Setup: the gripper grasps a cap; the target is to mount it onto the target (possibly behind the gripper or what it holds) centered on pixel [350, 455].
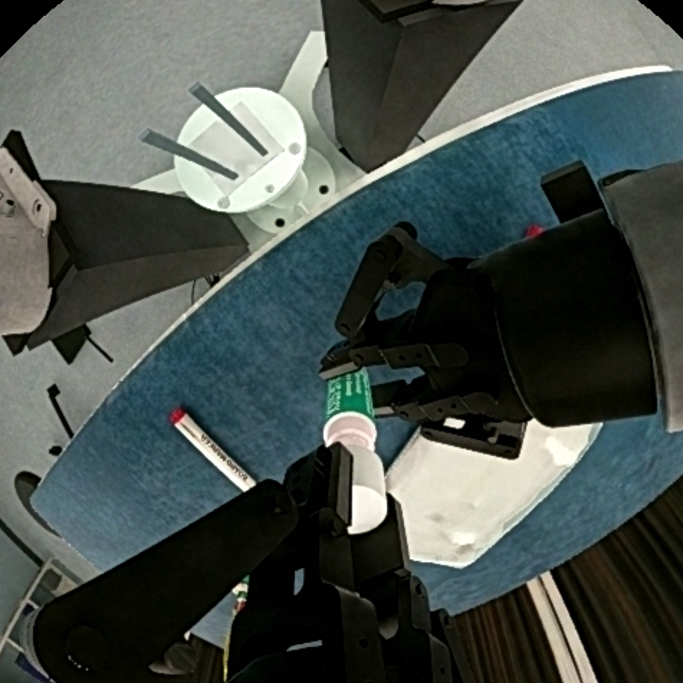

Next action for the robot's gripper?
Move the cap 2.1 mm away from the viewer. Then guide it straight on.
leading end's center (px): (351, 470)
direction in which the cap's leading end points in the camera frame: [0.00, -0.40, 0.92]
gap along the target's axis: 13.2 mm
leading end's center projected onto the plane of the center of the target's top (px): (350, 451)
